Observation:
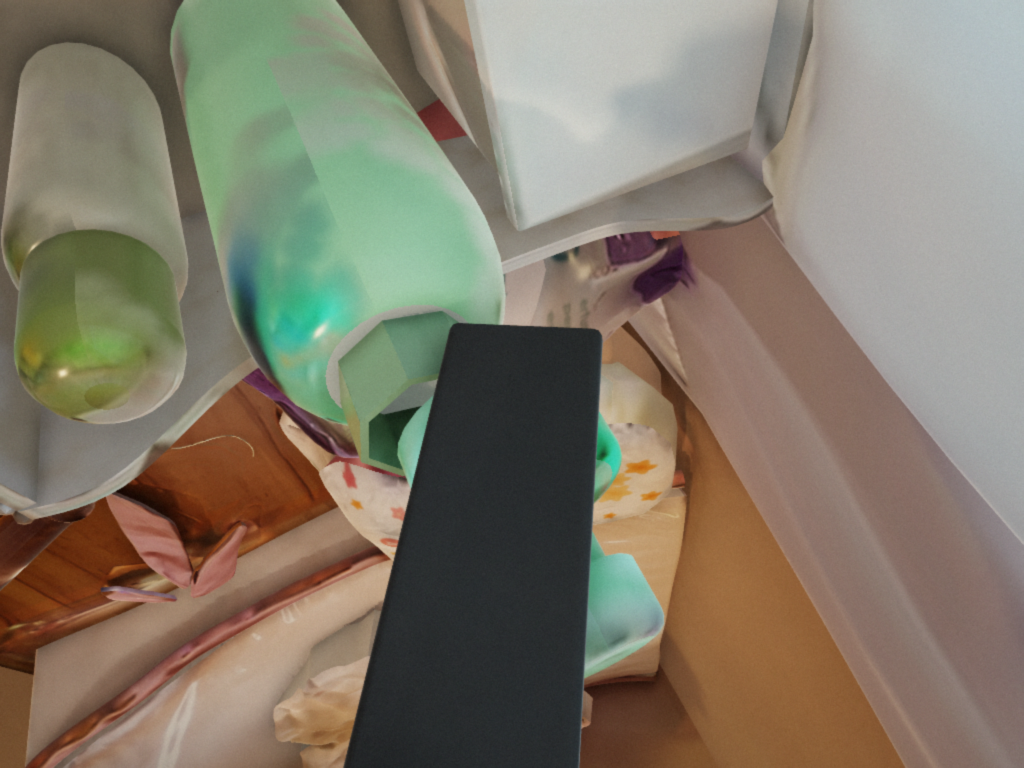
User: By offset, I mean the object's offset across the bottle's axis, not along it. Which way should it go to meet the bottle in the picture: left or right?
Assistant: Left

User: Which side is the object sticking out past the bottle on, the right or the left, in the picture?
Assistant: right

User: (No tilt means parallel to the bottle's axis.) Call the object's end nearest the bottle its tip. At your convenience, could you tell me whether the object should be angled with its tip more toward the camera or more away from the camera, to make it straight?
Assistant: Away

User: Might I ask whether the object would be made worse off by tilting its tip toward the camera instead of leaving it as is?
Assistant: Yes
